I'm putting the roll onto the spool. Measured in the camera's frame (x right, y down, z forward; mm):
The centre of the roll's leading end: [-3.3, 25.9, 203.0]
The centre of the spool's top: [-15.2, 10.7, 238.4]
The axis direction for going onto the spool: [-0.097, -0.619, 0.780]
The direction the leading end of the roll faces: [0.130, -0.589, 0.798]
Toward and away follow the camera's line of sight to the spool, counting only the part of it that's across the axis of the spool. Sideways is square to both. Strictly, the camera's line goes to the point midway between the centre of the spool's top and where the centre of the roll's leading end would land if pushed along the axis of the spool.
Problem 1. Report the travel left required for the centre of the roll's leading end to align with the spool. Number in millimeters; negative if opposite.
8.7
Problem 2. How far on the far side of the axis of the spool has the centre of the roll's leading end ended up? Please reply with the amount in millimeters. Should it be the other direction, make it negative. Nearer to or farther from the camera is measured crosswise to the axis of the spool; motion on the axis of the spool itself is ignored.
-9.8
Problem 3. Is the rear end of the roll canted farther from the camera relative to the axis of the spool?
no
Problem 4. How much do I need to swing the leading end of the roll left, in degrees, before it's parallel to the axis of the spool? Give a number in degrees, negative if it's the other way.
13
